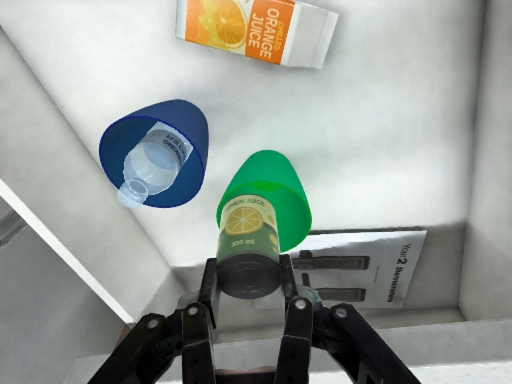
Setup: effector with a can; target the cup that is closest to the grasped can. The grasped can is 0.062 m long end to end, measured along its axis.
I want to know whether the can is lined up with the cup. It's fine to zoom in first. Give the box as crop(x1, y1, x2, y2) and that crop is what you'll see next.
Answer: crop(110, 80, 360, 330)
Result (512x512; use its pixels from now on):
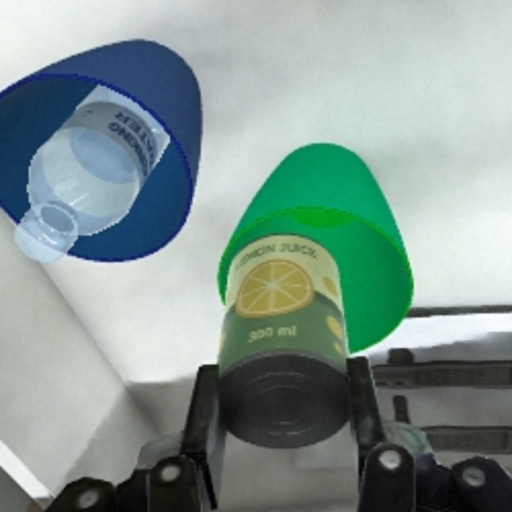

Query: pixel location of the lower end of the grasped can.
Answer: [283, 276]

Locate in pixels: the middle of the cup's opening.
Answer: [314, 290]

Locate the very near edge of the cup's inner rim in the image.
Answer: [325, 212]

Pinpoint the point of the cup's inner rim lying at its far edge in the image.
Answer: [305, 355]

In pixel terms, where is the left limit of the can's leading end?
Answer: [228, 273]

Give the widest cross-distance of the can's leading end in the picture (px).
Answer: 109 px

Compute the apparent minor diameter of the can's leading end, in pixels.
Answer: 85 px

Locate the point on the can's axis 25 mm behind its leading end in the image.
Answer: [283, 320]

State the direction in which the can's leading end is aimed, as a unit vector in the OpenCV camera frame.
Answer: [-0.02, -0.56, 0.83]

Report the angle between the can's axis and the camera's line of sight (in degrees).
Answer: 39°

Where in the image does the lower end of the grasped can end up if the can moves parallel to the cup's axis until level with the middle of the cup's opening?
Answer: [284, 271]

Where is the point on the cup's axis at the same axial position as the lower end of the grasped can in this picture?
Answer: [314, 295]

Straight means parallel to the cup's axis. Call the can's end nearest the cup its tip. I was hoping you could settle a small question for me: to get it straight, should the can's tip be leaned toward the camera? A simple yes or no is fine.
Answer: Yes

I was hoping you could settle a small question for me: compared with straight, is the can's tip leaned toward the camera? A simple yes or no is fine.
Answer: No

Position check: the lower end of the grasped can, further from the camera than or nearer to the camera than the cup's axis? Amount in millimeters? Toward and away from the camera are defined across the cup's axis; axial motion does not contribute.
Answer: Nearer, 7.5 mm

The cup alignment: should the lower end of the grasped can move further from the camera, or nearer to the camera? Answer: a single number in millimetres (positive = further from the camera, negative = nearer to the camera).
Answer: 7.5

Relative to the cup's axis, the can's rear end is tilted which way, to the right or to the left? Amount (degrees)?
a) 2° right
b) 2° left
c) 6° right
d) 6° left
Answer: c

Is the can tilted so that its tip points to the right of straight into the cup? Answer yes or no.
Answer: no
